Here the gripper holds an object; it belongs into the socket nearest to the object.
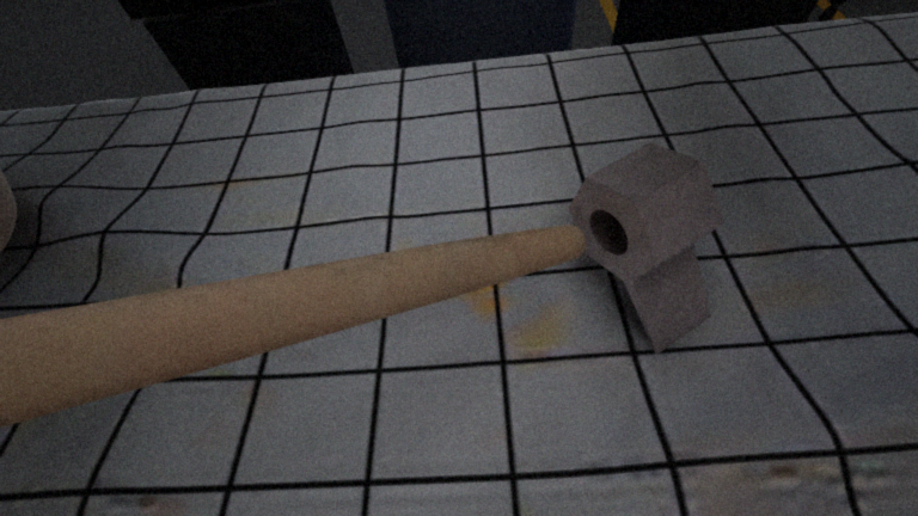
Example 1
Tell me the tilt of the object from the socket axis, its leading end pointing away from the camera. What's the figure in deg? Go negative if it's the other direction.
26
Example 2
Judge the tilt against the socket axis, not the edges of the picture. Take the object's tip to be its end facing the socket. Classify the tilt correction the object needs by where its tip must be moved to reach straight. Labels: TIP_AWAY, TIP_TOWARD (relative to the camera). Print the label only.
TIP_TOWARD
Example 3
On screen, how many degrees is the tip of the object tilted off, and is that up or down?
11°, down
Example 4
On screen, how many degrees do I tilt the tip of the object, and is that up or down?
11°, up
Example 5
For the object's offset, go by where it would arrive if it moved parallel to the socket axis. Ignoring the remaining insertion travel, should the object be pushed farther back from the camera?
Yes.
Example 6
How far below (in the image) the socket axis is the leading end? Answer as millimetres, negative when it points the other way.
-3.4
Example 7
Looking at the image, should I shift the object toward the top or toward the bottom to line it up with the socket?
Shift it toward the bottom of the image.
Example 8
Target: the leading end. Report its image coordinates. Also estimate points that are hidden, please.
[572, 241]
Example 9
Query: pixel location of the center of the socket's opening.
[607, 232]
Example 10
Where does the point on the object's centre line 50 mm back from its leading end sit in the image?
[448, 269]
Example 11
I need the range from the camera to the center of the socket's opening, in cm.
14.4 cm
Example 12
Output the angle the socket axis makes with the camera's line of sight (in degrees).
58°
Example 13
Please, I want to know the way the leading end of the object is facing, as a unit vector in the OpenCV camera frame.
[0.79, -0.16, 0.60]
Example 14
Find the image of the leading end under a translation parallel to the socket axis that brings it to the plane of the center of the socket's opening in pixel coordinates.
[606, 221]
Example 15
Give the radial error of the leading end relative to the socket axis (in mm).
4.5 mm
